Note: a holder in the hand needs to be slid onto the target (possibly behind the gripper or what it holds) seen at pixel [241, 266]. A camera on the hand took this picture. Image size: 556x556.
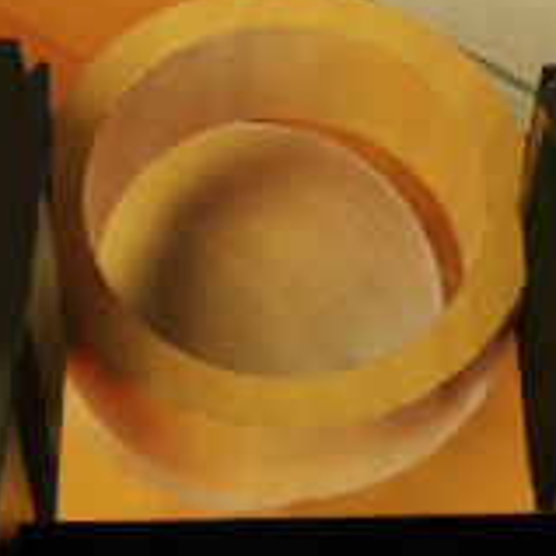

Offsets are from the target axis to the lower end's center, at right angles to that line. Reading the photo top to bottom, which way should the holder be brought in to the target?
Toward the top
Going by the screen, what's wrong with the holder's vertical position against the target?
It's low
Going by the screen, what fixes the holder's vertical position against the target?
Bring it higher
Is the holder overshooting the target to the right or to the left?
right
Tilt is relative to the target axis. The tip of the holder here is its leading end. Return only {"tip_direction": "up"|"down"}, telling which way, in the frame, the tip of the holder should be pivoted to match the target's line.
{"tip_direction": "up"}
